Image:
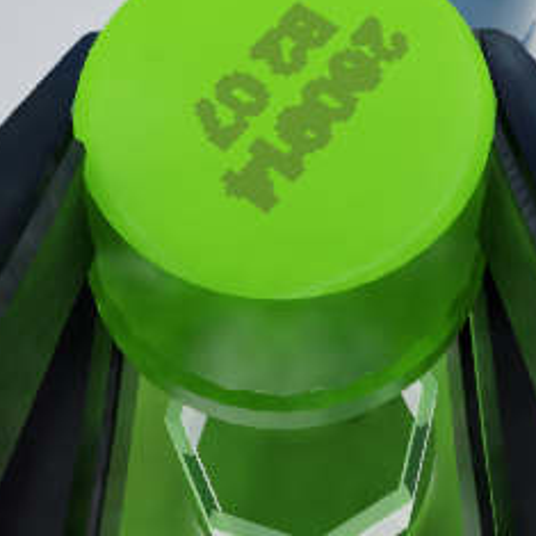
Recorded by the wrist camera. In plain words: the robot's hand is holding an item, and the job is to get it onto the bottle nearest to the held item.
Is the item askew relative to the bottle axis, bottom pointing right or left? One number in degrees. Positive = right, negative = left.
-3
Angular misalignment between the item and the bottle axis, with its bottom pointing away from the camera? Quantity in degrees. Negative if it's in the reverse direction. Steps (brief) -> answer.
If it were straight, the item would be seen about 21° from end-on
It's seen about 28° from end-on
Its top leans 28 - 21 = 7° away from the camera, so its bottom points toward the camera
=> -7
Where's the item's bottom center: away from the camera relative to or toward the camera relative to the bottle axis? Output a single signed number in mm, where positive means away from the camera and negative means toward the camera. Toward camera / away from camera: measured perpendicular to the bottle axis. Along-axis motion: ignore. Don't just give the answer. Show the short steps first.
Bottom at x=288, y=215, bottle at x=301, y=401
Gap along the axis ≈ 26.6 mm
Pushed straight on, it lands at x=300, y=317
Its miss has a component of 82.4 px away from the camera
Scale that way ≈ 11.01 px/mm
Offset = 82.4 / 11.01 = 7.5 mm
=> +7.5
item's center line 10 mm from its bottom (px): x=286, y=149
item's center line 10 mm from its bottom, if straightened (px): x=282, y=164
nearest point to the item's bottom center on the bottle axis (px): x=288, y=312
